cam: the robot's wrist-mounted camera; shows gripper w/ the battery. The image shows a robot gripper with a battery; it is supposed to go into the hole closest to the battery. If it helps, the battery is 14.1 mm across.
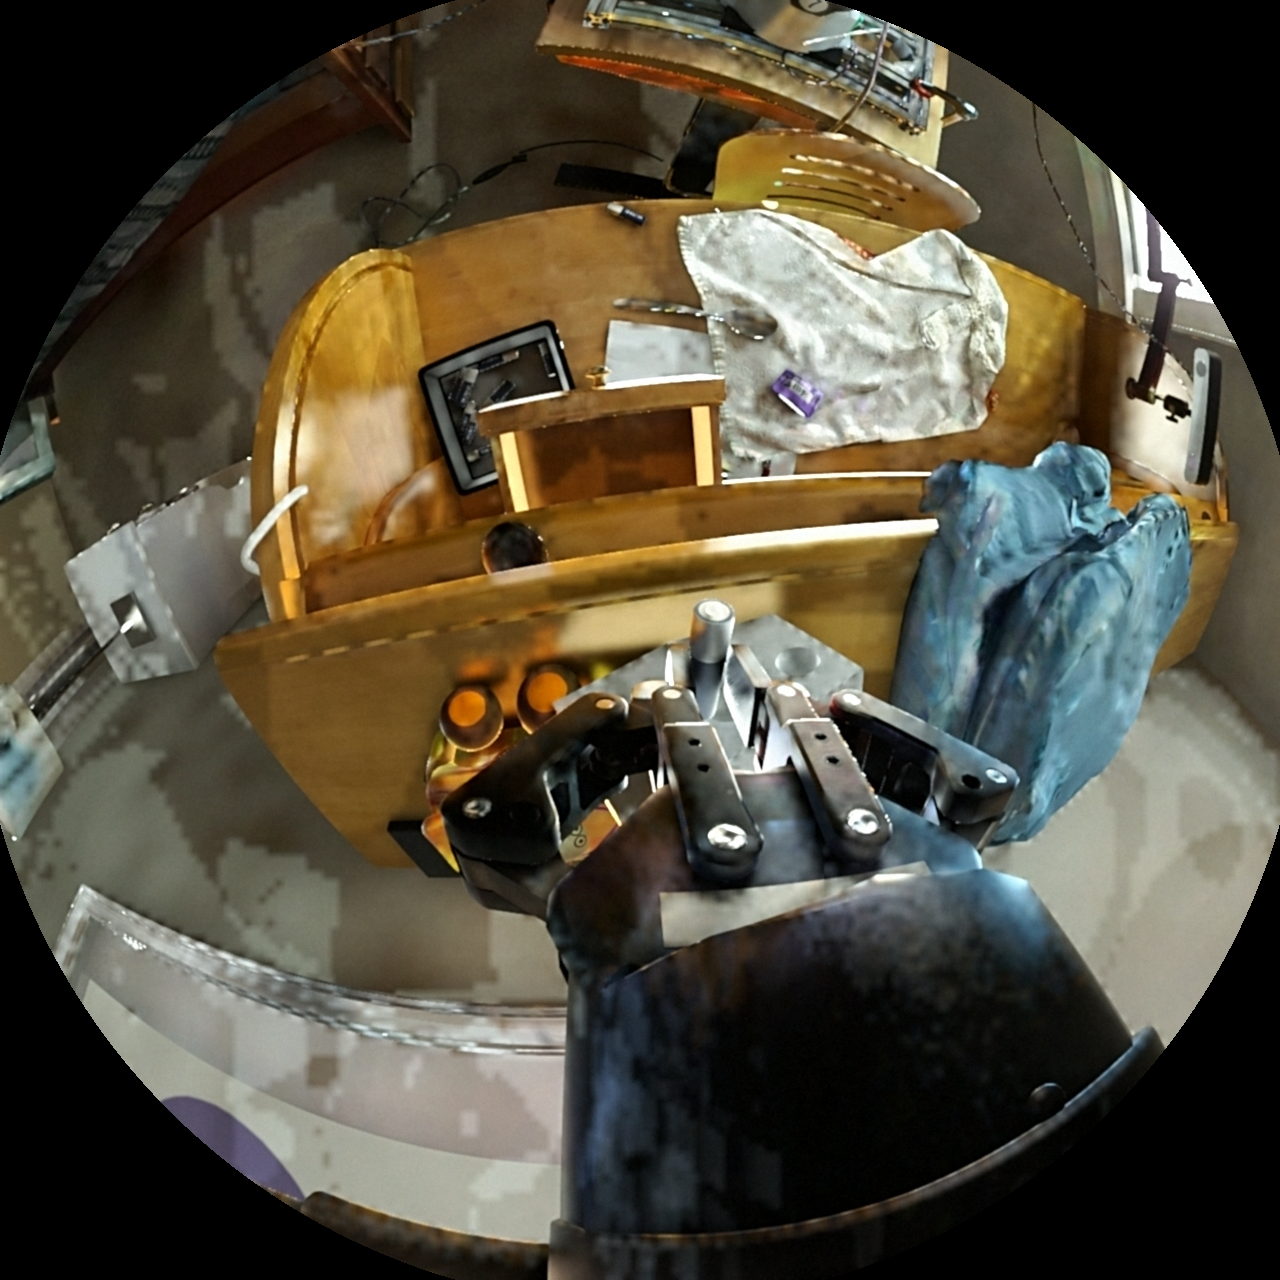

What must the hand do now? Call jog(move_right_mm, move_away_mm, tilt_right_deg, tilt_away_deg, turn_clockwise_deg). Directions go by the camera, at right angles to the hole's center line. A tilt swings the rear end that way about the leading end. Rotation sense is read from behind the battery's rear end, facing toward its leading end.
jog(12.3, 3.0, -16, 6, 0)
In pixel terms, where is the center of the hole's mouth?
(727, 704)
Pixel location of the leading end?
(697, 708)
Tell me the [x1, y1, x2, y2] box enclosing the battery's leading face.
[680, 695, 715, 722]
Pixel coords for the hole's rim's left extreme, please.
(704, 709)
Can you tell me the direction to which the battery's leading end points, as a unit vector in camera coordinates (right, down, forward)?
[-0.02, 0.76, 0.65]
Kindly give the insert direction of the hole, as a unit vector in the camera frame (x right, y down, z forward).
[0.25, 0.79, 0.56]
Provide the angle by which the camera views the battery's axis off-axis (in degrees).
41
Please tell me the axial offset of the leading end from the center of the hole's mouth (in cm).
0.43
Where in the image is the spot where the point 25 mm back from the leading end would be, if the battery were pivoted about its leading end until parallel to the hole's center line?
(686, 661)
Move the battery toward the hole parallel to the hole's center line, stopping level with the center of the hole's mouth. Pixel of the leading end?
(699, 715)
